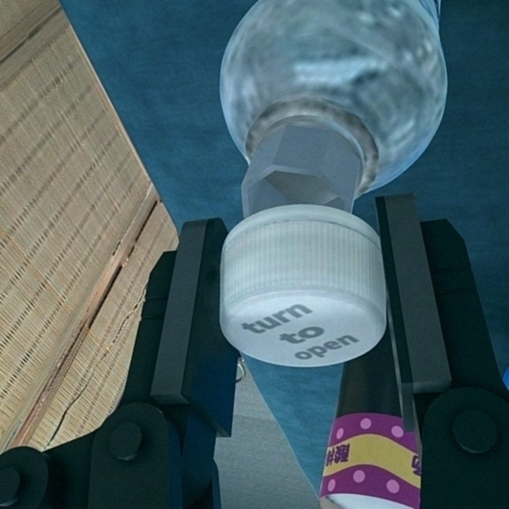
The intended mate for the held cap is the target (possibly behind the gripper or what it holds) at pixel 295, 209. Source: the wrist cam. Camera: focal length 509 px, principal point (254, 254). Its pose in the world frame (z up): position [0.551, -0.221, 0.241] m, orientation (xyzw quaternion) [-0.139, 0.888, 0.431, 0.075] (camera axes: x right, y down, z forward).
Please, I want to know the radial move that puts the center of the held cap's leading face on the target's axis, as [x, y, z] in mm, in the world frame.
[3.6, 3.1, 0.0]

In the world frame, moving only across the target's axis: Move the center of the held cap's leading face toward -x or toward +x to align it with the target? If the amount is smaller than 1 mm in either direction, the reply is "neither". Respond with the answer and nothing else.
+x

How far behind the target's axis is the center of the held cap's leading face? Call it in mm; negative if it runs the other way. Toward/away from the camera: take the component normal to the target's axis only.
-2.8

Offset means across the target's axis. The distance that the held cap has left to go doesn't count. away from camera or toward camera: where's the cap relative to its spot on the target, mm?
toward camera, 2.8 mm

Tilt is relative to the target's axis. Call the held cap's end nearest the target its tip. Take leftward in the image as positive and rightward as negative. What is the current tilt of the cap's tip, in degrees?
12°

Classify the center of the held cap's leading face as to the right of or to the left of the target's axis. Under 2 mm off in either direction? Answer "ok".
right

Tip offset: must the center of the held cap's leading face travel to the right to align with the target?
no

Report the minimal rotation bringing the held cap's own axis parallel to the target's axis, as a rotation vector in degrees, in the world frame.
[1, 12, 0]

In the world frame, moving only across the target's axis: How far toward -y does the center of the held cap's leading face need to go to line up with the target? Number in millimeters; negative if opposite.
-3.1

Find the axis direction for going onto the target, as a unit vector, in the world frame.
[0.00, 0.00, -1.00]
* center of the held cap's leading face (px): (301, 257)
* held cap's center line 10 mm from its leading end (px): (301, 301)
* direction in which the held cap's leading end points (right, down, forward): [0.06, -0.80, 0.60]
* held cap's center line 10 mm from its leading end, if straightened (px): (291, 298)
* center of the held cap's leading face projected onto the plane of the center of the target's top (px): (315, 205)
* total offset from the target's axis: 4.8 mm
